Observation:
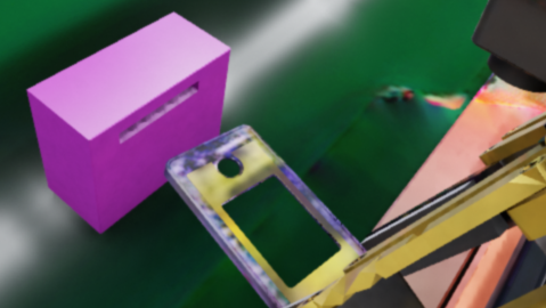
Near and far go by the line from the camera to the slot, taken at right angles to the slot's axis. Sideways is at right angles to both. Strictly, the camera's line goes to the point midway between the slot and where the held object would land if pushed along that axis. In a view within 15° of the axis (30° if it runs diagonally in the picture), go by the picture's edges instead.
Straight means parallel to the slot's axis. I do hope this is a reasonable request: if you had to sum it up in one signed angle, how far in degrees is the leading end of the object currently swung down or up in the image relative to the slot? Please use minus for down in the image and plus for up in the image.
+11.4°
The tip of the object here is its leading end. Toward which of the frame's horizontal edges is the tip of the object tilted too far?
Toward the top edge
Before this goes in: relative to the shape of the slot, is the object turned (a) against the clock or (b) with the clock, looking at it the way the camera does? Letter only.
b
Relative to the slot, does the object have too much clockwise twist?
Yes.
